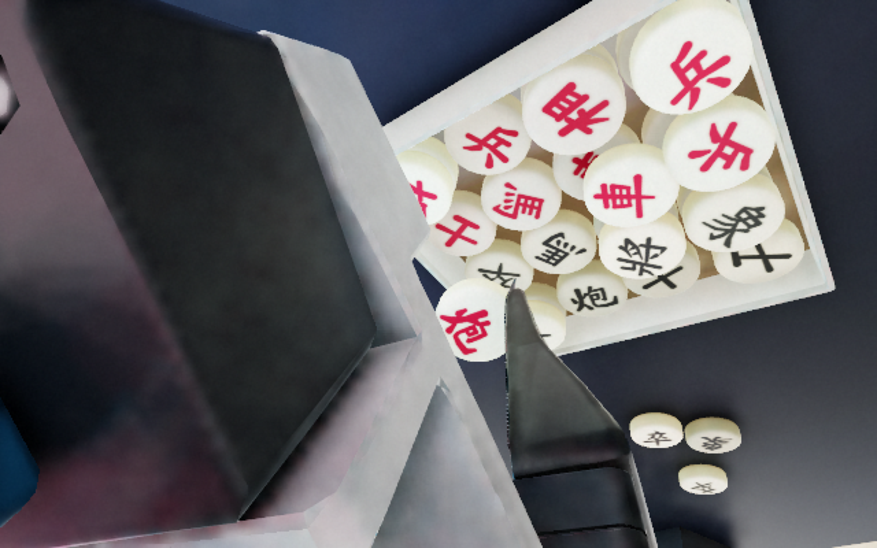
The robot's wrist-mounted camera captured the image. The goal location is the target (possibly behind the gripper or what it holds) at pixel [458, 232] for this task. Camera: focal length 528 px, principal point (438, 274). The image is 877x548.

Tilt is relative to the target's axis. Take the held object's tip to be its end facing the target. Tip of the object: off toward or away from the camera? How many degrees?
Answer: Away, 27°
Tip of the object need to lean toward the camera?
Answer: Yes
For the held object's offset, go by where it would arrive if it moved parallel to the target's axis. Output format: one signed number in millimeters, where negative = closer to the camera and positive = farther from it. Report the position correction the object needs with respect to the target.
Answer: -4.5
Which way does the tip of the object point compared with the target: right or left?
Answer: Right
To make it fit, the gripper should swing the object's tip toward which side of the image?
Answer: Left
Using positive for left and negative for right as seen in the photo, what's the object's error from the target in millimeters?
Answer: -11.3 mm
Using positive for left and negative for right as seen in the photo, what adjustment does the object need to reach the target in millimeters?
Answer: +11.3 mm
